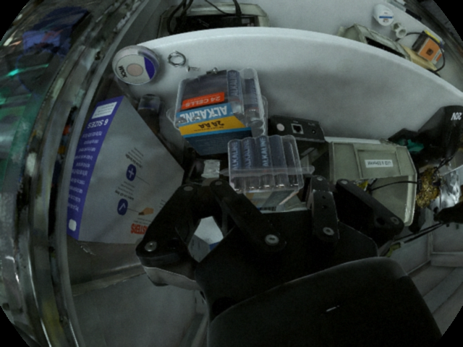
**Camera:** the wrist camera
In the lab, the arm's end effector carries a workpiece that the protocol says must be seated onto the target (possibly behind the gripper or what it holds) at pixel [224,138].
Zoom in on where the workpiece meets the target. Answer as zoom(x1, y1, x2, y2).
zoom(110, 20, 380, 290)
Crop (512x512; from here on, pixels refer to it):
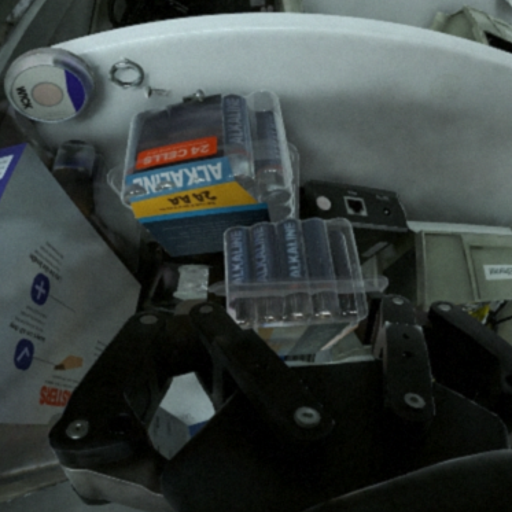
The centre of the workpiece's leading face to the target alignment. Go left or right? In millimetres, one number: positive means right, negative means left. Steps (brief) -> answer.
Leading end at (281, 253), target at (217, 223)
Gap along the axis ≈ 14.4 mm
Pushed straight on, it lands at (278, 227)
Its miss has a component of 60.4 px right
Scale that way ≈ 2.04 px/mm
Offset = 60.4 / 2.04 = 29.6 mm
Answer: -29.6
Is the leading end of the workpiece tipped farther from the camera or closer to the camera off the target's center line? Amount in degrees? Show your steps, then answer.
If it were straight, the workpiece would be seen about 68° from end-on
It's seen about 63° from end-on
Its tail end leans 68 - 63 = 5° closer to the camera, so its leading end points farther from the camera
Answer: Farther, 5°
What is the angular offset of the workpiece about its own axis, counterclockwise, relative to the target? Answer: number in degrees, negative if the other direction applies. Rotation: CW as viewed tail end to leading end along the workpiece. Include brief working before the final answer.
Across its leading end, its midline runs from (225, 255) to (334, 252)
Matched to the target, that would run from (226, 259) to (336, 248)
So it's rolled about 9° clockwise
Answer: -9
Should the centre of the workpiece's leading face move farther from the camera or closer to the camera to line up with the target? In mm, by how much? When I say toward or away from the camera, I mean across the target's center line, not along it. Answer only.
Closer, 8.8 mm
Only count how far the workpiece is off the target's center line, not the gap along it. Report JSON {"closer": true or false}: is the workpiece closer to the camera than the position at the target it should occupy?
{"closer": false}
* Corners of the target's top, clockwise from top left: (116, 199), (291, 171), (292, 244), (171, 258)
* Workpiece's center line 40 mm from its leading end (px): (289, 333)
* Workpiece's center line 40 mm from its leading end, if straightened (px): (289, 334)
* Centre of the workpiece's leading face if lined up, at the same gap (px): (219, 251)
